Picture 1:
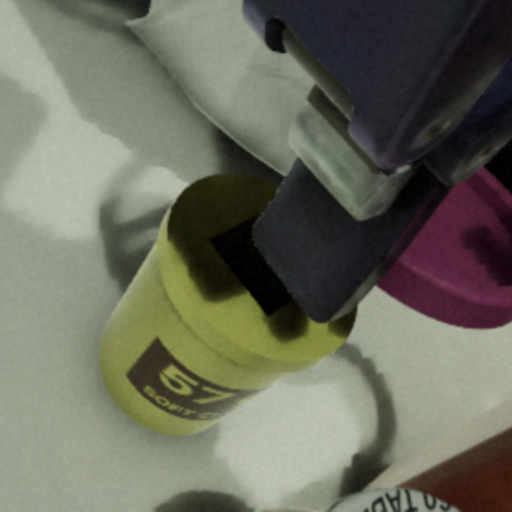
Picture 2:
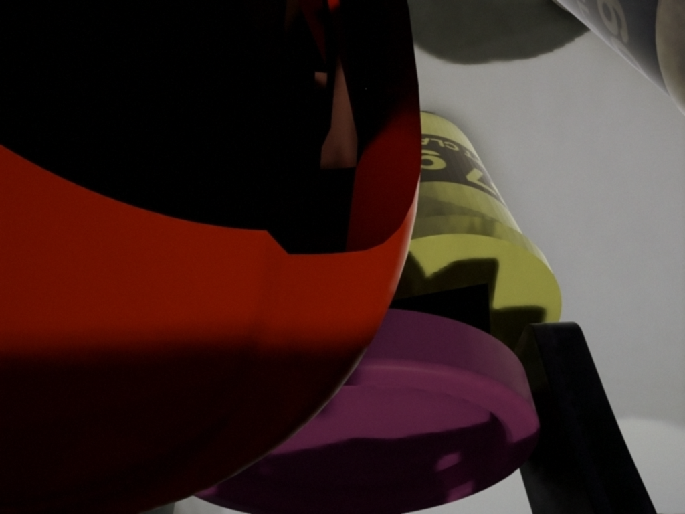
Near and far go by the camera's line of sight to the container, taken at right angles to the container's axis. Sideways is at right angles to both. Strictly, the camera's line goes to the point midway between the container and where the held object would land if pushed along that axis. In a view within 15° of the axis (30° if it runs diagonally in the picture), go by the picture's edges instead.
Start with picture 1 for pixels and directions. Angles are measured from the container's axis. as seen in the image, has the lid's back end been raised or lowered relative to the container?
it's been raised.

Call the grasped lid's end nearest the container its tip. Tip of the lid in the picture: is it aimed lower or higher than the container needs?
lower

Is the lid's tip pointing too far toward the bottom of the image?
Yes

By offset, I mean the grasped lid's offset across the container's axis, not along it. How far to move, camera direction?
14.2 mm toward the camera.

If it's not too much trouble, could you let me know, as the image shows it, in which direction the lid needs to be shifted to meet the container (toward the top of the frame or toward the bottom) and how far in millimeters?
Toward the top of the frame, 15.2 mm
